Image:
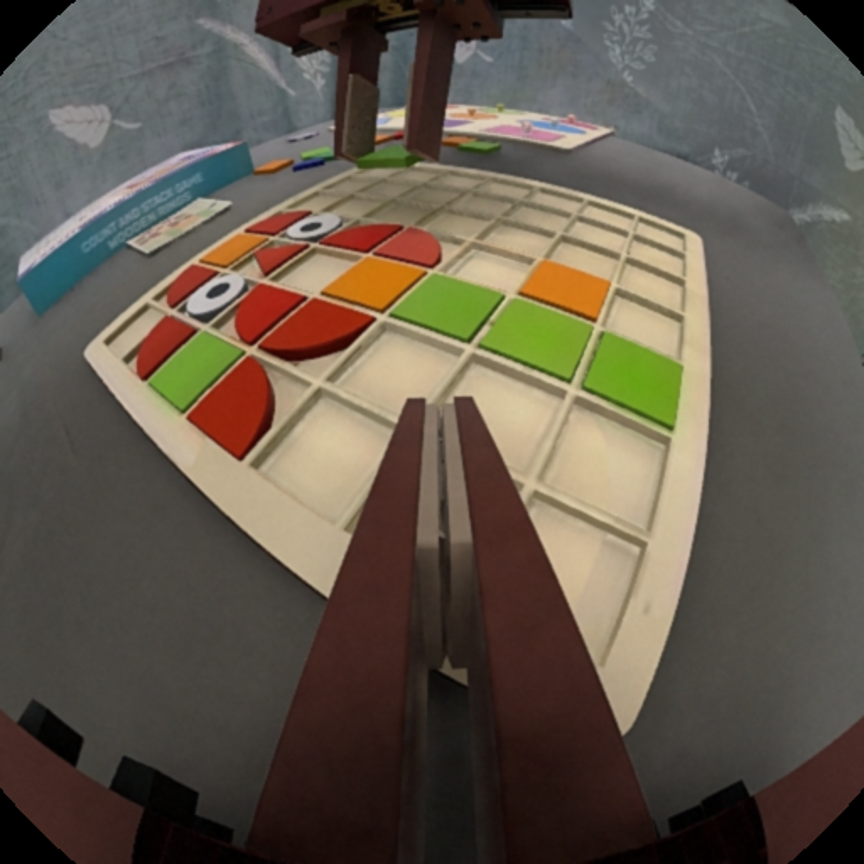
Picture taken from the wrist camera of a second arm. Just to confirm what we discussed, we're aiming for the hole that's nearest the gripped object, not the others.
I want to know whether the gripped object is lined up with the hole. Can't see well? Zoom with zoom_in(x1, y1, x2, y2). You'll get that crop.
zoom_in(300, 90, 470, 260)
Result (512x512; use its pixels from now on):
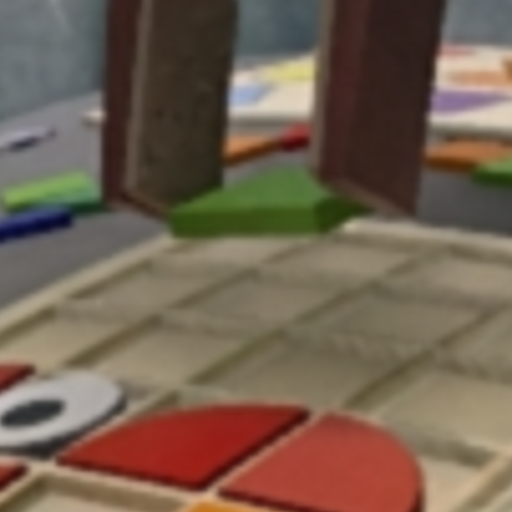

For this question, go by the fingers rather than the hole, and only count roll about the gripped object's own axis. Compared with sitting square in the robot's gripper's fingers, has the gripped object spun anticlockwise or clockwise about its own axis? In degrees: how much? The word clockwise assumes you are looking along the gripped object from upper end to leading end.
9° clockwise

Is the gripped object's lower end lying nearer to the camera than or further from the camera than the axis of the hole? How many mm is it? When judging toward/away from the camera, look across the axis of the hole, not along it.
Unclear from this view: somewhere between 4.0 mm nearer and 6.0 mm further. I'd look again from closer, or from another side.

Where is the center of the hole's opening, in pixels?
(308, 362)

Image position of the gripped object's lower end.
(295, 213)

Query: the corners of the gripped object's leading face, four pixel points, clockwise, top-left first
(169, 239), (276, 194), (419, 193), (319, 235)

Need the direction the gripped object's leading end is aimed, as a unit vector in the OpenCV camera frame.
[0.11, 0.60, 0.79]

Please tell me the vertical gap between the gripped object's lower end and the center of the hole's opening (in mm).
25.1

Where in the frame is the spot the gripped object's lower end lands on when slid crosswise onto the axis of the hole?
(294, 213)

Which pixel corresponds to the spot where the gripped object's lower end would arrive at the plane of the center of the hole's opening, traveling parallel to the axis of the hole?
(308, 362)

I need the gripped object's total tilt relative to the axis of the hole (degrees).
5
